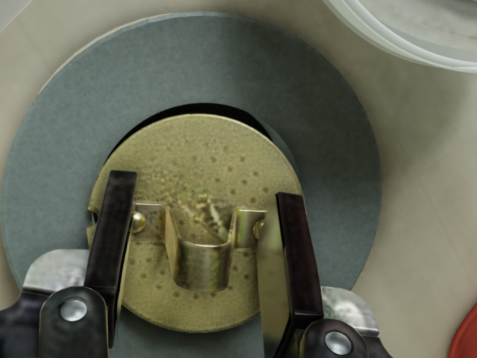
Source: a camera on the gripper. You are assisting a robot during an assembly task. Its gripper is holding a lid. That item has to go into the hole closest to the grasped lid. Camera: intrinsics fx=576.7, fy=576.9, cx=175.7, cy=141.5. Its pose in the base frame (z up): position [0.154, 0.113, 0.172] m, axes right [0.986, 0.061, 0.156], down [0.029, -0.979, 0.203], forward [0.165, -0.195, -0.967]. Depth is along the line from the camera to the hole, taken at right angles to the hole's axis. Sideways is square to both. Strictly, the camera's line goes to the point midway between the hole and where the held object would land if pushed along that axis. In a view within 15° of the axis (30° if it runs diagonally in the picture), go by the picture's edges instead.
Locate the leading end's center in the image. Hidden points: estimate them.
(197, 223)

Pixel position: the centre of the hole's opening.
(201, 210)

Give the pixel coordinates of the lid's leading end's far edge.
(251, 315)

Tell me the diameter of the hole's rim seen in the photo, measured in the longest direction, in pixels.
216 px

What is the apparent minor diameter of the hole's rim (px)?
203 px

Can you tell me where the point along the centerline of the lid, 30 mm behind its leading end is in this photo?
(207, 255)

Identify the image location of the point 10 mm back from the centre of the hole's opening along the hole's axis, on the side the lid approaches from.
(208, 223)

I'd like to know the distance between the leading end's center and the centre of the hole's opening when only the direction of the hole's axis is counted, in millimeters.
5.6 mm

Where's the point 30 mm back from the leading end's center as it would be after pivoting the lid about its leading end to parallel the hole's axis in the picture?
(224, 270)

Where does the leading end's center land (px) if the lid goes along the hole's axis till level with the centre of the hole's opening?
(193, 216)

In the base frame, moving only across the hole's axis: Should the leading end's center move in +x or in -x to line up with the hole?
+x

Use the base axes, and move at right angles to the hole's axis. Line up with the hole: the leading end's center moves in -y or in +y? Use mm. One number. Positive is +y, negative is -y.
1.7

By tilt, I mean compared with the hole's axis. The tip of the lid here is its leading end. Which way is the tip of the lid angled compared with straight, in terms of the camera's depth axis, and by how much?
Away from the camera, 9°

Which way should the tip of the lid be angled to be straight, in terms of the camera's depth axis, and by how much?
Toward the camera, 9°

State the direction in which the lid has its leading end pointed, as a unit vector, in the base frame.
[0.13, -0.11, -0.99]

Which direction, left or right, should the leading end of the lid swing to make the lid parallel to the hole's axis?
left

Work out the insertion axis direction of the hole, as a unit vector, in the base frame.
[0.00, 0.00, -1.00]

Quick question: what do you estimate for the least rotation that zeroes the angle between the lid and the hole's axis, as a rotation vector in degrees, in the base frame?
[6, 7, 0]

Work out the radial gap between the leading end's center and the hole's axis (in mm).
2.6 mm
